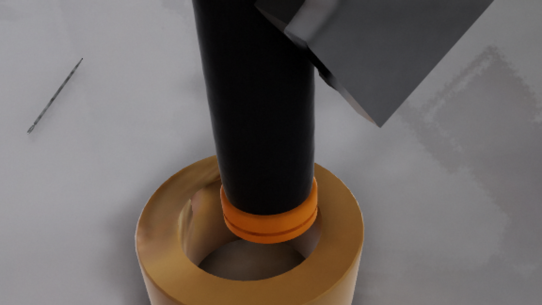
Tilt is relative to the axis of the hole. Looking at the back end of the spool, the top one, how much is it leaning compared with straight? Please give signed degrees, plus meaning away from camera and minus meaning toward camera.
+4°
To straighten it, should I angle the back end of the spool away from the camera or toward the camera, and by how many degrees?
Toward the camera, 4 degrees
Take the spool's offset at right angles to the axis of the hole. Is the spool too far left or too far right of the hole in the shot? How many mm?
Right, 3.8 mm
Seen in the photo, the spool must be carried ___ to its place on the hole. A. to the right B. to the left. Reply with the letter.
B
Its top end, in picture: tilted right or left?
left
